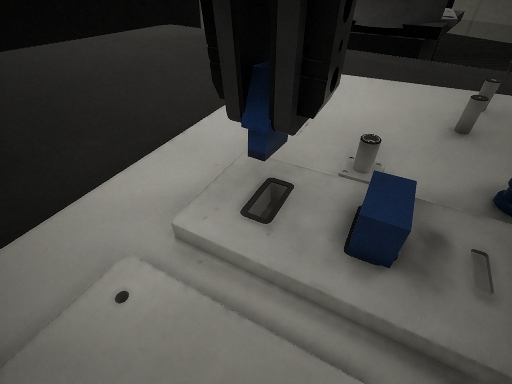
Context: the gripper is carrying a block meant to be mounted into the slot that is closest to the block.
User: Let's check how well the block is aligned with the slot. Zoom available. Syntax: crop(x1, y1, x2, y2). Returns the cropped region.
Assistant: crop(180, 70, 320, 210)
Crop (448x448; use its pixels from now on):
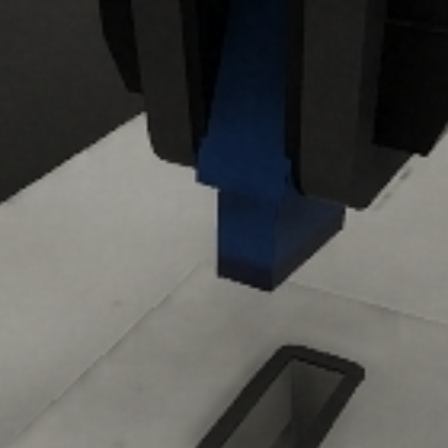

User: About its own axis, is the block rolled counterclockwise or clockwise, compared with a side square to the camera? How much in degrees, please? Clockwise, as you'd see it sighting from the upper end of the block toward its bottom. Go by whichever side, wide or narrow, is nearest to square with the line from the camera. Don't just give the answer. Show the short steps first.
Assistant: Across its bottom, its midline runs from (257, 242) to (310, 258)
Square to the camera, that would run from (253, 248) to (313, 252)
So it's rolled about 26° clockwise
So: 26° clockwise

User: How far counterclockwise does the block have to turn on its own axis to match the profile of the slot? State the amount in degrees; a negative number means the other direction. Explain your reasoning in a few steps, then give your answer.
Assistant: Across its bottom, its midline runs from (257, 242) to (310, 258)
Matched to the slot, that would run from (257, 243) to (310, 257)
So it's rolled about 1° clockwise
So: 1

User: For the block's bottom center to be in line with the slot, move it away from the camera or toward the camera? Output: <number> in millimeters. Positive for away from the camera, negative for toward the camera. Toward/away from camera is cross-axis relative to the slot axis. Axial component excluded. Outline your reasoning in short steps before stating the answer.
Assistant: Bottom at (283, 250), slot at (283, 410)
Gap along the axis ≈ 16.1 mm
Pushed straight in, it lands at (282, 365)
Its miss has a component of 45.3 px away from the camera
Scale that way ≈ 5.53 px/mm
Offset = 45.3 / 5.53 = 8.2 mm
So: -8.2
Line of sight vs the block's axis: 63°
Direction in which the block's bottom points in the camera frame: [-0.04, 0.80, 0.60]
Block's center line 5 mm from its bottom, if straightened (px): (283, 208)
